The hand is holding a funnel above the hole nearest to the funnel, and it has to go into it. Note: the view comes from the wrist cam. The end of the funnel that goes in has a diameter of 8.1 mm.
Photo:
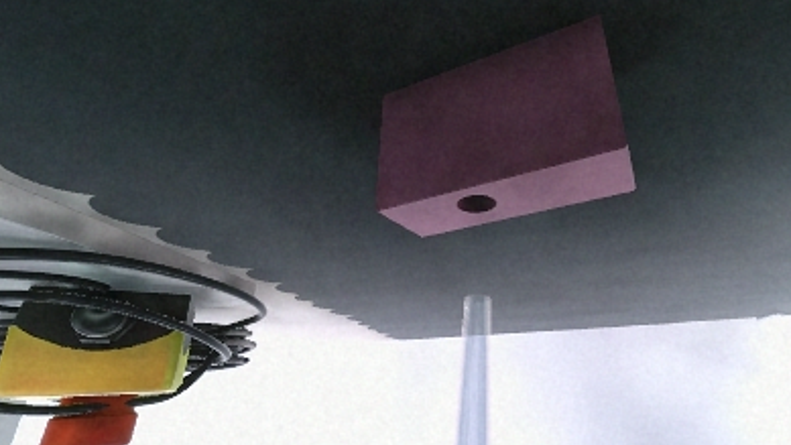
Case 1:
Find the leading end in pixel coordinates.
(477, 298)
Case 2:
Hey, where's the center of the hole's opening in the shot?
(476, 204)
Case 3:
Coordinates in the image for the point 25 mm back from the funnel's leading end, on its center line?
(473, 412)
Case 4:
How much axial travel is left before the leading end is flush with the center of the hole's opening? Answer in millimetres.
24.2 mm
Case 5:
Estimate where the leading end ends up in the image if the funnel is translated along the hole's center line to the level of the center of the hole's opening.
(474, 207)
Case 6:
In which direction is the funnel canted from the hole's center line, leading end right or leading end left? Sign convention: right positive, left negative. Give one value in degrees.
4
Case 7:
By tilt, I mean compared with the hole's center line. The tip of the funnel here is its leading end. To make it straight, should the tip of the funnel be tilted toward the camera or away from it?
The tip should be tilted 10° toward the camera.
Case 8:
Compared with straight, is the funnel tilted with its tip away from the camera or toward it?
It's tilted with its tip away from the camera.
